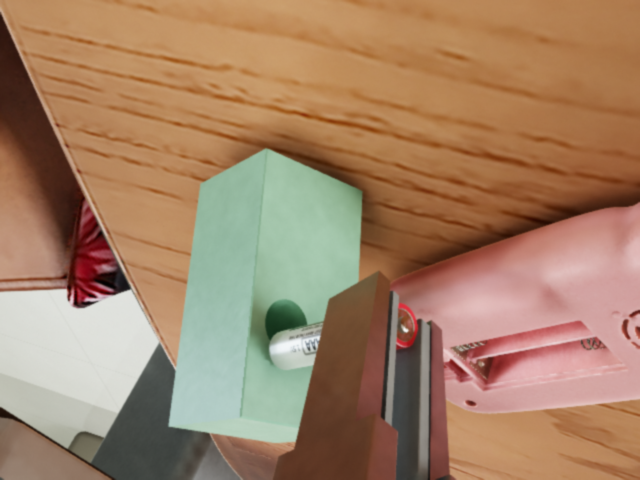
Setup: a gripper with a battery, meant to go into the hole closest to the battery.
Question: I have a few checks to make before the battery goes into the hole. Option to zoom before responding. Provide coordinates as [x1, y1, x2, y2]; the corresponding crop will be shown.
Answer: [180, 270, 380, 470]
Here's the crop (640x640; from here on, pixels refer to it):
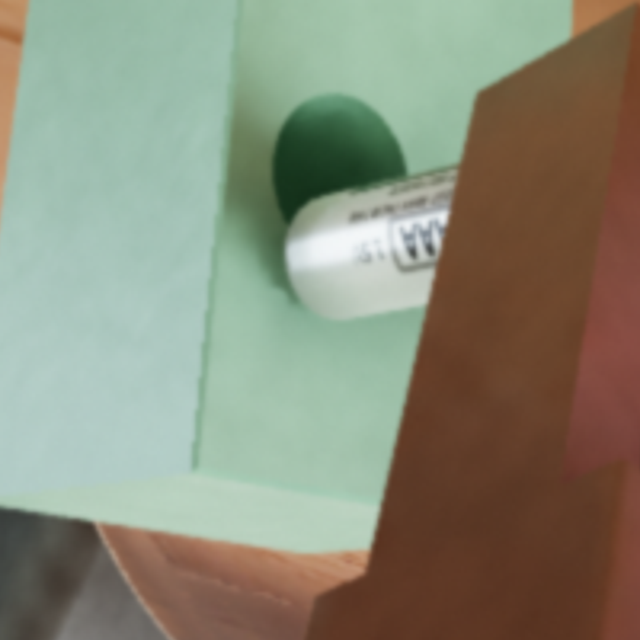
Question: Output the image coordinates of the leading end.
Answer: x=330, y=258
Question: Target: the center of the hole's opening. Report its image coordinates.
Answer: x=342, y=179
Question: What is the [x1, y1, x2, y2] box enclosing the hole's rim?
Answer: [272, 93, 408, 265]
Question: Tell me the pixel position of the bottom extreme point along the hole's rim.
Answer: x=361, y=264
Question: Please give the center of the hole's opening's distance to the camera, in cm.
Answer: 20.7 cm
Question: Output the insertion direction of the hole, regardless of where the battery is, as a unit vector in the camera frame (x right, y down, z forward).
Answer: [-0.66, 0.24, 0.72]
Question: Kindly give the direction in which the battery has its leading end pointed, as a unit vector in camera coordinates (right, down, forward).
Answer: [-0.66, 0.24, 0.71]
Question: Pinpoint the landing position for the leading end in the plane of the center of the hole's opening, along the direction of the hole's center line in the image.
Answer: x=321, y=260
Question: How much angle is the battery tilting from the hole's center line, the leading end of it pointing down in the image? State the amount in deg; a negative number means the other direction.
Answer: 0
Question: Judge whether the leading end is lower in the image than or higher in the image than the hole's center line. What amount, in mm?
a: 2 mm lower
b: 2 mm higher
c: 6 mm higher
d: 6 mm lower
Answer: d
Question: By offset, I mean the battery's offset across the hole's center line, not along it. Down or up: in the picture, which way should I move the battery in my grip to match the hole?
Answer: up
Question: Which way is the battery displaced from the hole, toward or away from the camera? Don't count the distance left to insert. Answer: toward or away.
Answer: toward
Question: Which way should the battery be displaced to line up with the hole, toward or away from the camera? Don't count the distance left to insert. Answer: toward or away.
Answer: away
